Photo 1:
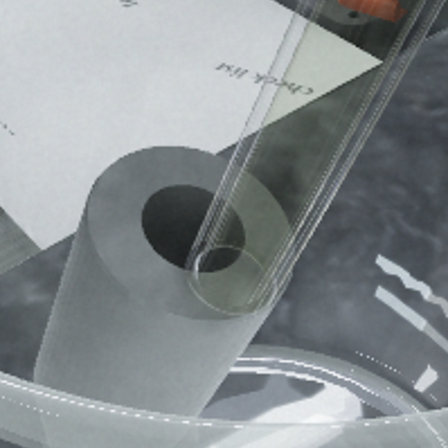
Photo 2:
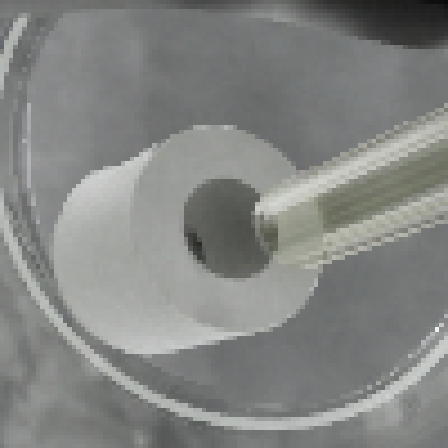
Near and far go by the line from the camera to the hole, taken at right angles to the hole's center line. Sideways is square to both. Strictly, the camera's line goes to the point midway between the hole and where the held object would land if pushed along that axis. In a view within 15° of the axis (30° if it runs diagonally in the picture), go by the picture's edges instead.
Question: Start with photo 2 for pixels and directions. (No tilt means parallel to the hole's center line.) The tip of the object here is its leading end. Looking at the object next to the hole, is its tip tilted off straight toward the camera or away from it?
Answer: Its tip is tilted off away from the camera.
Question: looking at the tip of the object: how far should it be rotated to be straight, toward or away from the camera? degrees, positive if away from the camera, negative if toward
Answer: -2°
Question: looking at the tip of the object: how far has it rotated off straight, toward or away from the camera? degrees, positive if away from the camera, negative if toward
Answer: +2°
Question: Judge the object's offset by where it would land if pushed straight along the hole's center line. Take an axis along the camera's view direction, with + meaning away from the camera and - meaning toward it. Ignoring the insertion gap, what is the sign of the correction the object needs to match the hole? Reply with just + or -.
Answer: -
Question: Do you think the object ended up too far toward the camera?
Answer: No
